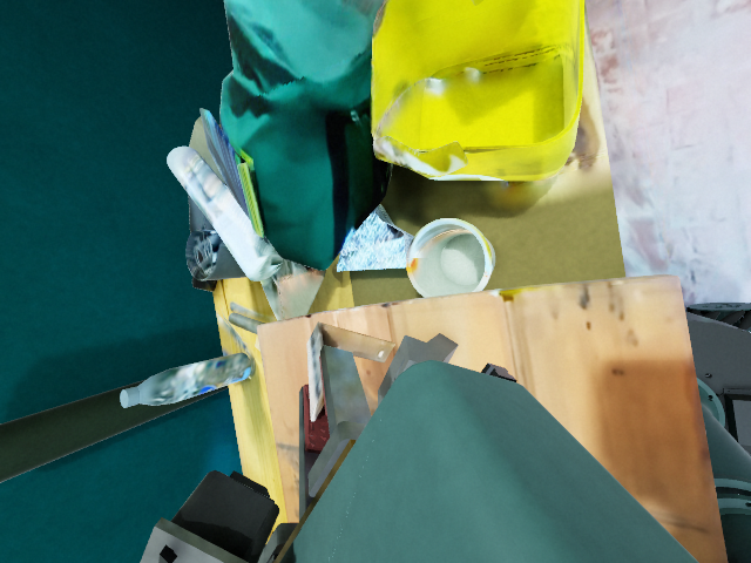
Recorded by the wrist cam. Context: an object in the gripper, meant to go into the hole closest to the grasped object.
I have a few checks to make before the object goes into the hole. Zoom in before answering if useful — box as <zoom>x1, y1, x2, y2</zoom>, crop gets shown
<zoom>280, 270, 440, 430</zoom>
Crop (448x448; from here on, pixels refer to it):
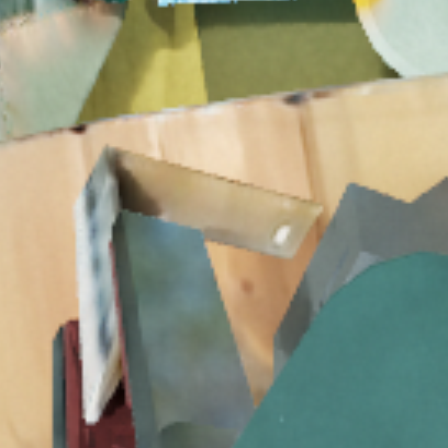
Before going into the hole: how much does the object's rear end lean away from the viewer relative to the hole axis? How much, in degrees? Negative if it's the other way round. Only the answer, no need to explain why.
-17
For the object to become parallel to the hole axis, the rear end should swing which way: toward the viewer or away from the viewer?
away
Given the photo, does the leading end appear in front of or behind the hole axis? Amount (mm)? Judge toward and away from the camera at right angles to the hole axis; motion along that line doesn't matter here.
Hard to tell from this view: probably between 6.0 mm in front and 7.0 mm behind. A closer look or another angle would help.
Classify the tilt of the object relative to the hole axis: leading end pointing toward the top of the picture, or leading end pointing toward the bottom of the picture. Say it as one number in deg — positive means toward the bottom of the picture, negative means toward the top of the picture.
-3
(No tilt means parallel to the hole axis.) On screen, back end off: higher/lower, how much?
Lower, 3°
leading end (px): (306, 232)
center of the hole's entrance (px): (333, 277)
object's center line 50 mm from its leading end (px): (139, 185)
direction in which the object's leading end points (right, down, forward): [0.85, 0.33, 0.40]
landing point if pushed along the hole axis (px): (347, 246)
